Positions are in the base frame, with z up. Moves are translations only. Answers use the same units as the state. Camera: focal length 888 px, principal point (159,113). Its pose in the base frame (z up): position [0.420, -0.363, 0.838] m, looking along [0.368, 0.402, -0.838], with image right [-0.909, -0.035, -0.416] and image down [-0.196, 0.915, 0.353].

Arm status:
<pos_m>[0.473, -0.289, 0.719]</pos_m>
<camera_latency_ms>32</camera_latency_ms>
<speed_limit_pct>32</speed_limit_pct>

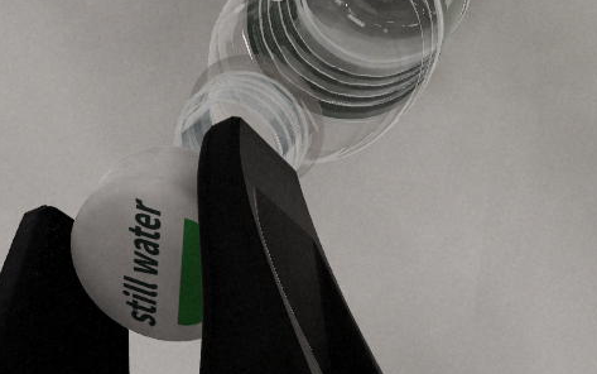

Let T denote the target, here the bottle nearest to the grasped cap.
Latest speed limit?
32%

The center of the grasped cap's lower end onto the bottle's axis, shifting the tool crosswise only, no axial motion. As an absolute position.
[0.478, -0.286, 0.719]

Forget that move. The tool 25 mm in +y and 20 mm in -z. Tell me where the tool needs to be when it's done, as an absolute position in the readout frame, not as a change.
[0.473, -0.264, 0.699]
